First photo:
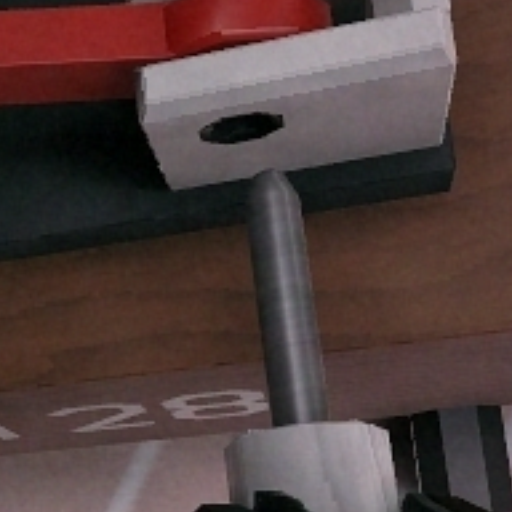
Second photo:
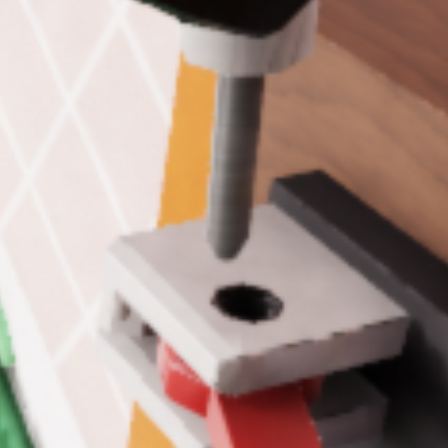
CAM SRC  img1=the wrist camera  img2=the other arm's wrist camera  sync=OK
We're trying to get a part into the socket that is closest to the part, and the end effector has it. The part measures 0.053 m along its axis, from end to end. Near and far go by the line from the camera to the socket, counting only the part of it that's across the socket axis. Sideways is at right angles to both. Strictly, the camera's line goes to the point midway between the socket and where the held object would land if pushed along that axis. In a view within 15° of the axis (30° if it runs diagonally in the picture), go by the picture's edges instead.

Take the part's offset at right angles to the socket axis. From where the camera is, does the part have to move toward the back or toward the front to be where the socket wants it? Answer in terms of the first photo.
back
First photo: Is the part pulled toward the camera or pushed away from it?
pulled
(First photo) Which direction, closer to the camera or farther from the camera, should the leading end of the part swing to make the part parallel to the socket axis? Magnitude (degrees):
Closer, 4°
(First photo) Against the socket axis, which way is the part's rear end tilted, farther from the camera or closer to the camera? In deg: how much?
Closer, 4°
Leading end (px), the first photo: (267, 173)
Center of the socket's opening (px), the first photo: (240, 128)
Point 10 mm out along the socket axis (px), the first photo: (252, 224)
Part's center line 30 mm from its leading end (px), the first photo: (309, 479)
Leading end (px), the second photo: (224, 256)
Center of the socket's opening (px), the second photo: (247, 303)
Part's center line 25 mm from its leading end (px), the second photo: (242, 58)
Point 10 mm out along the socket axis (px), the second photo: (260, 230)
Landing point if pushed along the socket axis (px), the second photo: (217, 299)
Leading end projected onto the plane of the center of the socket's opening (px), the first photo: (260, 114)
